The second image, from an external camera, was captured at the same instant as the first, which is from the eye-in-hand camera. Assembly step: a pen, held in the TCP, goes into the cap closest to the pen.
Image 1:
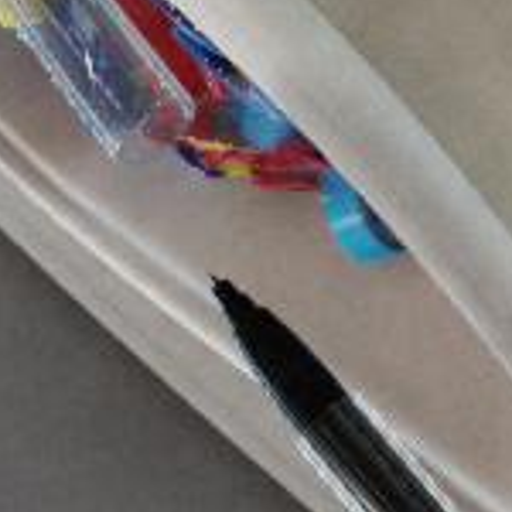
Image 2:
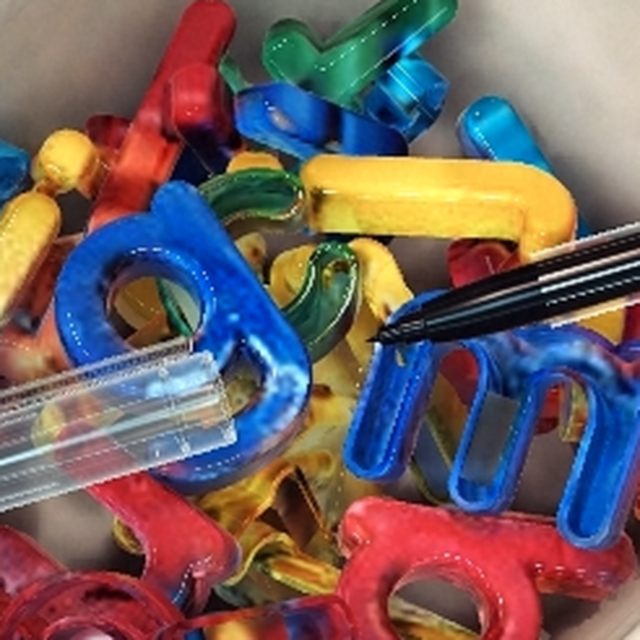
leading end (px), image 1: (208, 271)
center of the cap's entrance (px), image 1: (156, 133)
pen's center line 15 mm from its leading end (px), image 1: (297, 381)
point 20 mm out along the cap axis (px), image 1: (263, 270)
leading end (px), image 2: (362, 342)
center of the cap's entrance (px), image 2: (222, 396)
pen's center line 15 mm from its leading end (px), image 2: (498, 303)
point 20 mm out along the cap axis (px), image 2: (400, 342)
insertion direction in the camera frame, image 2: [-0.96, 0.29, -0.02]
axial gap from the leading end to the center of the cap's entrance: 1.62 cm
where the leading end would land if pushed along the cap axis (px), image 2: (216, 386)
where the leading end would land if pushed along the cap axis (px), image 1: (123, 160)
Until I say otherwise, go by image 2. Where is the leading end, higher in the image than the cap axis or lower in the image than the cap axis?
higher
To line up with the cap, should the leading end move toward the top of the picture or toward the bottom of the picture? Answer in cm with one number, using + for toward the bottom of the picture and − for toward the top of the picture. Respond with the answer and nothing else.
0.12
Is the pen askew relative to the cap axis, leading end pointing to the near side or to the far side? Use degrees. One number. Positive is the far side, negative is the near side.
0
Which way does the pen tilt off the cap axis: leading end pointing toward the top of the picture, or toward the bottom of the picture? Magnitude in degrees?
0 deg
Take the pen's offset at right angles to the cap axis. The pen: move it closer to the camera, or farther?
Farther
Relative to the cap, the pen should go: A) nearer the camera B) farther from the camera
B
